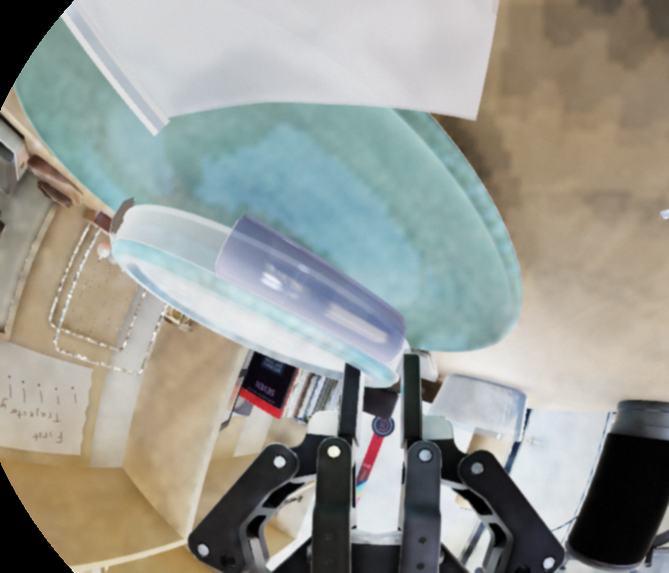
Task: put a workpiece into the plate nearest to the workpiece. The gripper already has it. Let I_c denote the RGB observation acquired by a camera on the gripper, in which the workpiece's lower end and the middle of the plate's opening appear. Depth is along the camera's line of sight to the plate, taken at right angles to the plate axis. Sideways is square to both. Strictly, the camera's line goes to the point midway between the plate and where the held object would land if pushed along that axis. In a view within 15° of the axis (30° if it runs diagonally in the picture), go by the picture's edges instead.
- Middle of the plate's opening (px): [222, 251]
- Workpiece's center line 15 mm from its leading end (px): [247, 324]
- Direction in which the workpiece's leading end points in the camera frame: [0.28, -0.86, 0.42]
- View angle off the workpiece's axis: 77°
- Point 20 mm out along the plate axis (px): [204, 287]
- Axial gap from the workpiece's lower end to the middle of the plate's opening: 12 mm
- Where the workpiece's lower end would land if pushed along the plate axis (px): [267, 279]
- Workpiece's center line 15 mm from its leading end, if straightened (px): [247, 324]
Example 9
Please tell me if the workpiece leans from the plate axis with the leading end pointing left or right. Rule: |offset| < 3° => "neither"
neither
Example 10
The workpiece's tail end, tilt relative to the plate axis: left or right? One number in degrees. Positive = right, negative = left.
-1
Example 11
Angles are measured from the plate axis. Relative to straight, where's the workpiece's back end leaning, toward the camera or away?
It's leaning toward the camera.
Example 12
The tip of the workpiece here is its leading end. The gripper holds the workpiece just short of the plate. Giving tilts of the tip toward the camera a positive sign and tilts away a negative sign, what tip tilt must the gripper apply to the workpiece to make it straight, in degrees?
+8°
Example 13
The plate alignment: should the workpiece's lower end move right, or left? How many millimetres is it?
29 mm left
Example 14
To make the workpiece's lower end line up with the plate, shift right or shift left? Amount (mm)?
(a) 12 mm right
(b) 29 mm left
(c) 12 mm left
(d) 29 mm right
b
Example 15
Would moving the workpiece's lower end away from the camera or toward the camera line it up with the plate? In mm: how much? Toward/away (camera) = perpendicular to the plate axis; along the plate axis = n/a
Hard to tell from this view: probably between 19 mm toward and 7 mm toward. A closer look or another angle would help.
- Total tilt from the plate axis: 8°
